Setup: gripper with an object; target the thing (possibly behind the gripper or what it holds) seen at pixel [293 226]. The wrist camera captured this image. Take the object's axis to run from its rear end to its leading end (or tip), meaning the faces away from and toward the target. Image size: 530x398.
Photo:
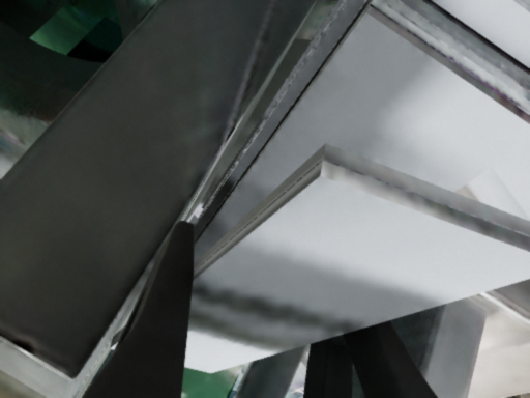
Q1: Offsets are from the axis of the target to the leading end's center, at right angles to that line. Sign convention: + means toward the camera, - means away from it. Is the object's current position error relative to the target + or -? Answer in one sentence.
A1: The error is +.

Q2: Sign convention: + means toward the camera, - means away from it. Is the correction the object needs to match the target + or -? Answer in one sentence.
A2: The correction is -.

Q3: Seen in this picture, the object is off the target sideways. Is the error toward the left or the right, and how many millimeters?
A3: Toward the left, 2.5 mm

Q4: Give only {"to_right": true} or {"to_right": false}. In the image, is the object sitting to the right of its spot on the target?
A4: {"to_right": false}

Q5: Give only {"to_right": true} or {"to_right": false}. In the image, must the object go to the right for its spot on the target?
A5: {"to_right": true}

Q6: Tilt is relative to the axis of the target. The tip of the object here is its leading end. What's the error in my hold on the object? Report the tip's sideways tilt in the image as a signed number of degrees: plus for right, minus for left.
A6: -16°

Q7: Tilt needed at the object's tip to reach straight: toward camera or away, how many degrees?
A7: Away, 7°
